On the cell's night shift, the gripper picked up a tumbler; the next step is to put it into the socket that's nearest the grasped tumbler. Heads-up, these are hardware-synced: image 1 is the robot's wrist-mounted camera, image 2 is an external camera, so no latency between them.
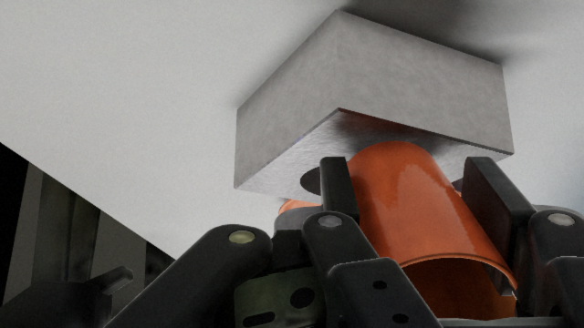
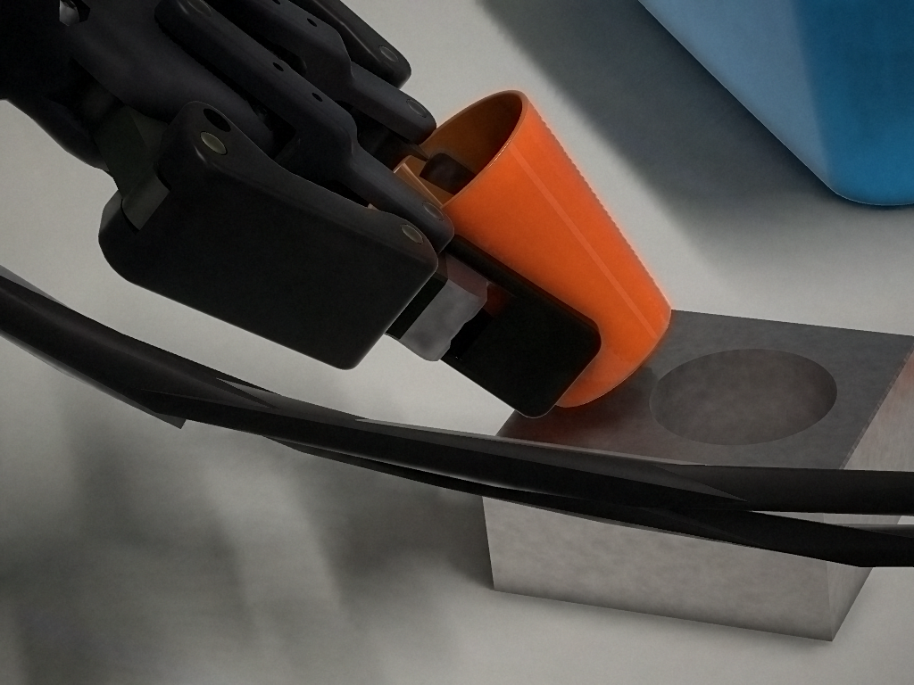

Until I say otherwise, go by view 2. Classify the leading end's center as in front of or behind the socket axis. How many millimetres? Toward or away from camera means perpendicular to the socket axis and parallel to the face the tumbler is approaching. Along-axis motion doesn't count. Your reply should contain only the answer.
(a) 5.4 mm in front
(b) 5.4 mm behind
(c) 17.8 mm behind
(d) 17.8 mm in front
b
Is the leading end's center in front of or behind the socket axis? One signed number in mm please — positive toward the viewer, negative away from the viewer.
-5.4
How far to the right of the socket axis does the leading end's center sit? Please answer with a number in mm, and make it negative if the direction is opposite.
-24.8
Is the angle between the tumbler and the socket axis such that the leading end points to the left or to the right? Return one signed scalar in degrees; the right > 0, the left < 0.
33
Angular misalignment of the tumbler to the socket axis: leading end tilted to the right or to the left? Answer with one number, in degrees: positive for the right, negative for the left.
33
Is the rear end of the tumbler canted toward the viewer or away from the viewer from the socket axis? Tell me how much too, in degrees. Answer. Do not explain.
Away, 2°
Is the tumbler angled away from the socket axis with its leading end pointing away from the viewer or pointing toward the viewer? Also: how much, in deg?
Toward, 2°
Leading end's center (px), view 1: [387, 182]
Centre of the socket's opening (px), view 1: [353, 181]
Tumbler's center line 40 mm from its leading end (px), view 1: [420, 279]
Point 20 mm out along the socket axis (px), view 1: [355, 238]
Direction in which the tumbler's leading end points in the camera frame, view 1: [-0.08, -0.57, 0.82]
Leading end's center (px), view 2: [612, 353]
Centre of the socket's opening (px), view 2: [742, 395]
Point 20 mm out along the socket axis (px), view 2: [735, 307]
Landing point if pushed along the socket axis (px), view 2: [616, 393]
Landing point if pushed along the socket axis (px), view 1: [385, 153]
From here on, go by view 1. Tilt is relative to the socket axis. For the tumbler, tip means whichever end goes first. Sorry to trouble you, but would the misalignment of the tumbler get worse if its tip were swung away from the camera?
Yes
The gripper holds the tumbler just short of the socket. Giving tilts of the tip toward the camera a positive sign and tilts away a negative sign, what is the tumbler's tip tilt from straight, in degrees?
-32°
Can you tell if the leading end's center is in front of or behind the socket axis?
In front
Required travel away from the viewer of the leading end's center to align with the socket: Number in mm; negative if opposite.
23.1
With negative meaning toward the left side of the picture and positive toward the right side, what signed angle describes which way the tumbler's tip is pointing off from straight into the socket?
-9°
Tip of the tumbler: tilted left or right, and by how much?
Left by 9°
